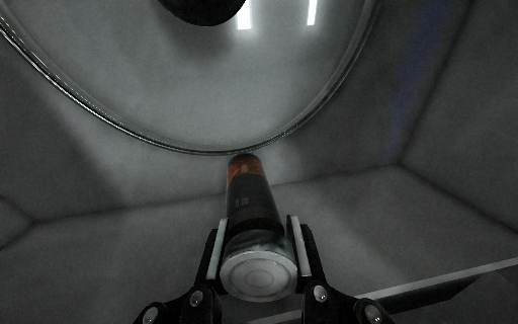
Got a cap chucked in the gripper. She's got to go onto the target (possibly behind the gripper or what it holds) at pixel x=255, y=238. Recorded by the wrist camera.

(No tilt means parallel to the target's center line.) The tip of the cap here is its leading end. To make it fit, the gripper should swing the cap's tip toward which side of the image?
Left
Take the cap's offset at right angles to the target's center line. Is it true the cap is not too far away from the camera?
Yes
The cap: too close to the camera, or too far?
Too close
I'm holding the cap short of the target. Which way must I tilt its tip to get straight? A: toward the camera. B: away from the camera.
A
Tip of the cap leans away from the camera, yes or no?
Yes
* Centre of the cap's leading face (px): (259, 255)
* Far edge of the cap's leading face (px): (262, 277)
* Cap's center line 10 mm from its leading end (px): (259, 273)
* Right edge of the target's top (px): (285, 232)
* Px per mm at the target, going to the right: 1.5
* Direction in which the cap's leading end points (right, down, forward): [0.01, -0.40, 0.92]
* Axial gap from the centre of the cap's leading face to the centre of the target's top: 13.5 mm
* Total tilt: 12 deg
